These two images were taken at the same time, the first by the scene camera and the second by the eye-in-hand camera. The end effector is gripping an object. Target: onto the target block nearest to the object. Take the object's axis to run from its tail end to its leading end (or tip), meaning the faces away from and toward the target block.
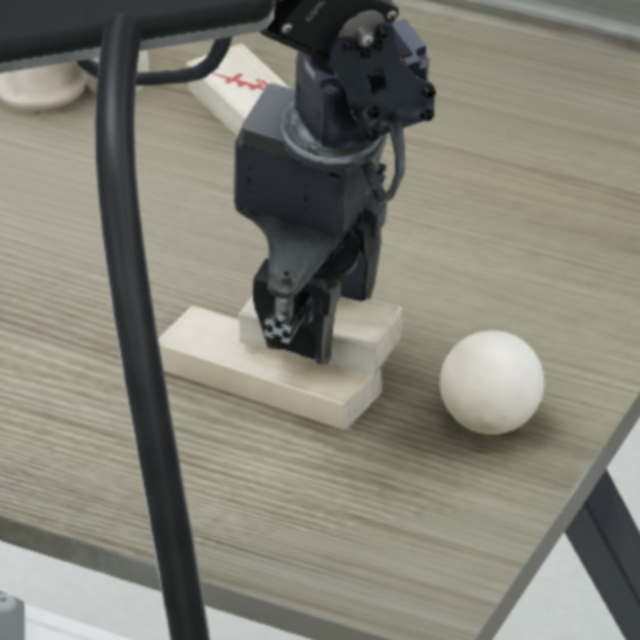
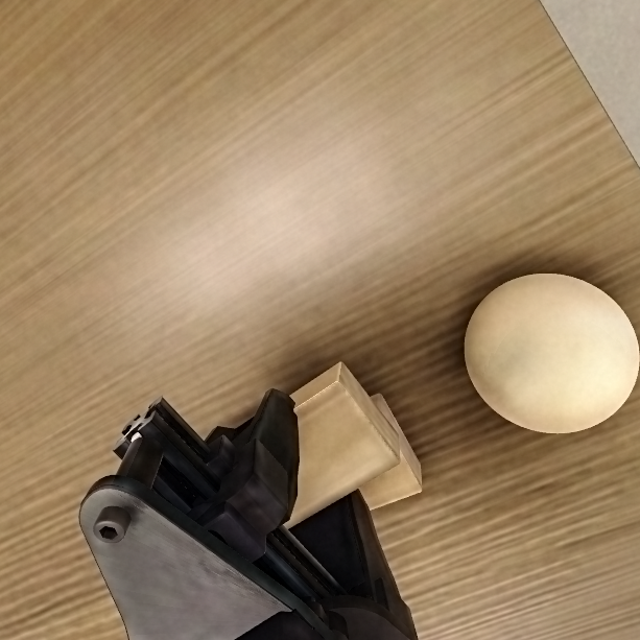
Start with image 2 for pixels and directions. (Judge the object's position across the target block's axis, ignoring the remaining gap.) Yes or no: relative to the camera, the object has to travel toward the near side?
No
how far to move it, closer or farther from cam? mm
farther, 23 mm
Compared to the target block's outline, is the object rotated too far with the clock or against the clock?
against
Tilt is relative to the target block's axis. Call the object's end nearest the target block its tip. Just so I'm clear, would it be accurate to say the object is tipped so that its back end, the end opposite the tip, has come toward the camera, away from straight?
Yes
